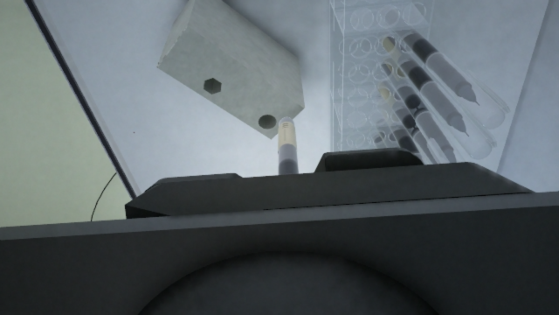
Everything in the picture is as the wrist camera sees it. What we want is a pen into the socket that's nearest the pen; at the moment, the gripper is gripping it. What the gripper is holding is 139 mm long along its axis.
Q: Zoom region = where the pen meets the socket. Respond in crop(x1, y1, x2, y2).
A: crop(230, 50, 340, 160)
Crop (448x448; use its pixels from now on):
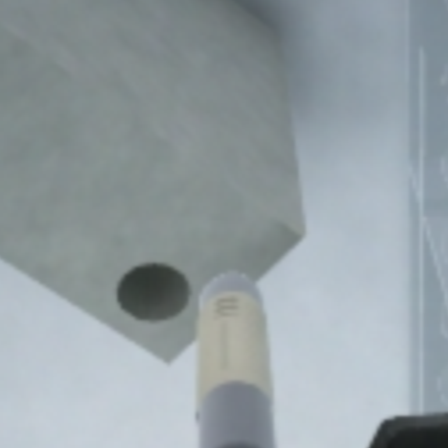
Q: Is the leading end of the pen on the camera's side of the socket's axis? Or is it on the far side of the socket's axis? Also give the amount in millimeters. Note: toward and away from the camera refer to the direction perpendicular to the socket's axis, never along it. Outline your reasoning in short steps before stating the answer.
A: Leading end at (231, 297), socket at (153, 293)
Gap along the axis ≈ 10.5 mm
Pushed straight in, it lands at (228, 256)
Its miss has a component of 34.1 px towards the camera
Scale that way ≈ 5.13 px/mm
Offset = 34.1 / 5.13 = 6.6 mm
Answer: Camera's side, 6.6 mm
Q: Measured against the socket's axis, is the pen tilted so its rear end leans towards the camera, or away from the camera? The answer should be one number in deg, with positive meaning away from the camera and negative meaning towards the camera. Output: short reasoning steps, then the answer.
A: If it were straight, the pen would be seen about 37° from end-on
It's seen about 20° from end-on
Its rear end leans 37 - 20 = 17° towards the camera, so its leading end points away from the camera
Answer: -17
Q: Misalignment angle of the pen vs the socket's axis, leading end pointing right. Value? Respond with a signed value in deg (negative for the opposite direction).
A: +1
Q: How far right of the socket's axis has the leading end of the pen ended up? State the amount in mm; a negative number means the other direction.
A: +11.9
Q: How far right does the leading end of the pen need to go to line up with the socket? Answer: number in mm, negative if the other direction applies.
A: -11.9
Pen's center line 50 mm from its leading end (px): (237, 438)
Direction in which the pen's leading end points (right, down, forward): [0.00, -0.42, 0.91]
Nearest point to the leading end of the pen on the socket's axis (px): (154, 335)
